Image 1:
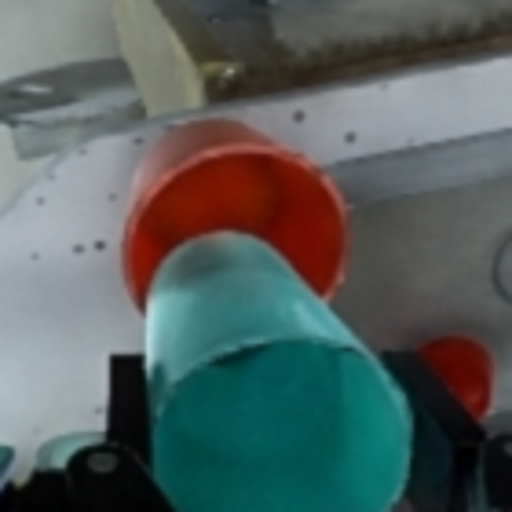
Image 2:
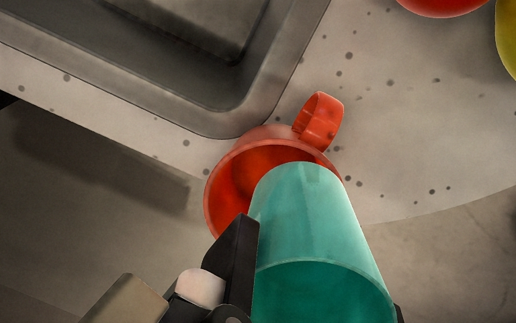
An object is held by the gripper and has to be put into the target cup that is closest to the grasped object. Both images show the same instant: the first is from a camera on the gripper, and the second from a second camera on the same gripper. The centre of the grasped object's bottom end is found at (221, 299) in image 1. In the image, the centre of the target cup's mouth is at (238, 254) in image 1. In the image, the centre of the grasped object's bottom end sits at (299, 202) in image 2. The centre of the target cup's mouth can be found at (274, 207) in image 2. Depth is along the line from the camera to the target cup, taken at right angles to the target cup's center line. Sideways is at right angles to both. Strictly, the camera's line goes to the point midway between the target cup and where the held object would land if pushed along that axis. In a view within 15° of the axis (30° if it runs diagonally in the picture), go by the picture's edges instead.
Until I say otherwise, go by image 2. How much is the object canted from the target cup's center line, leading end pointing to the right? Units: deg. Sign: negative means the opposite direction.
1

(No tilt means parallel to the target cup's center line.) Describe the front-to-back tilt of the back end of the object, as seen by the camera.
Leaning away from the camera

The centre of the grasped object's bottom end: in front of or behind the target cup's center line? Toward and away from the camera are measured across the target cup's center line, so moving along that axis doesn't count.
in front
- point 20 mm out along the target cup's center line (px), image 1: (256, 293)
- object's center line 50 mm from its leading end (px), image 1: (261, 408)
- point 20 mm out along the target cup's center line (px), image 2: (274, 232)
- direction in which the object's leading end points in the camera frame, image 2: [0.05, -0.46, 0.89]
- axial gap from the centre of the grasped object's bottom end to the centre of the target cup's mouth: 5 mm
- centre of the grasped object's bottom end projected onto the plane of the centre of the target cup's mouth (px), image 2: (298, 196)
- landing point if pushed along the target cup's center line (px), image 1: (217, 289)

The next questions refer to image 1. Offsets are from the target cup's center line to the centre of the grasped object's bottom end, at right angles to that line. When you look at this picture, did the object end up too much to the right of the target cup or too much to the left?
left
